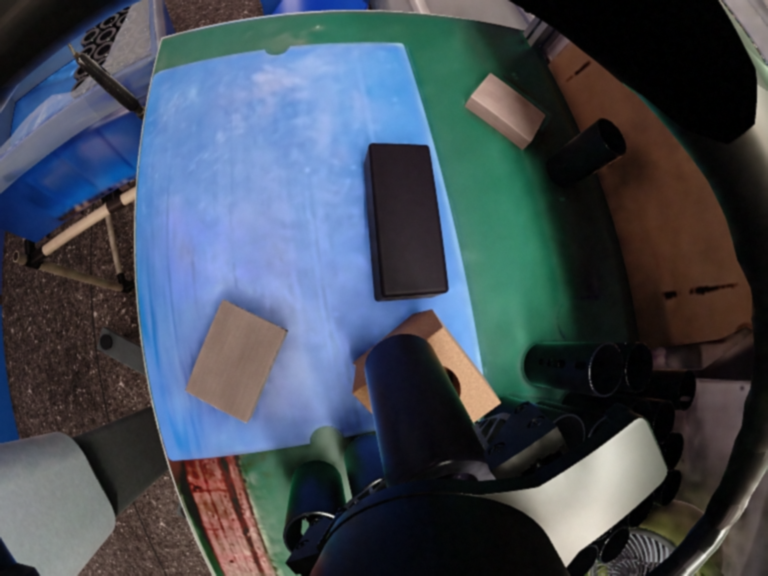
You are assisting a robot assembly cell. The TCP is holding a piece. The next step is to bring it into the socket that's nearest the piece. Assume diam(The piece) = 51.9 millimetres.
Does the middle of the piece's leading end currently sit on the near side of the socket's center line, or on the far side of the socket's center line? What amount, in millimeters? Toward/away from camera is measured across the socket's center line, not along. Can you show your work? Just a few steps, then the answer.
Leading end at (400, 365), socket at (427, 394)
Gap along the axis ≈ 5.5 mm
Pushed straight in, it lands at (400, 362)
Its miss has a component of 37.6 px to the near side
Scale that way ≈ 1.18 px/mm
Offset = 37.6 / 1.18 = 31.9 mm
Final answer: Near side, 31.9 mm
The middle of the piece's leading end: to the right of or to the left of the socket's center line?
Left
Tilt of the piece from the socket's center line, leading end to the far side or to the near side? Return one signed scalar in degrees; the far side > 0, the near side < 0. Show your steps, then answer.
If it were straight, the piece would be seen about 25° from end-on
It's seen about 36° from end-on
Its back end leans 36 - 25 = 11° to the far side, so its leading end points to the near side
Final answer: -11
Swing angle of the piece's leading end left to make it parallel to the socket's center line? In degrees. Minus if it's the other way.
-5
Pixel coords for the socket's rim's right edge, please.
(460, 386)
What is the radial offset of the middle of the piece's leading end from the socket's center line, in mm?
34.8 mm
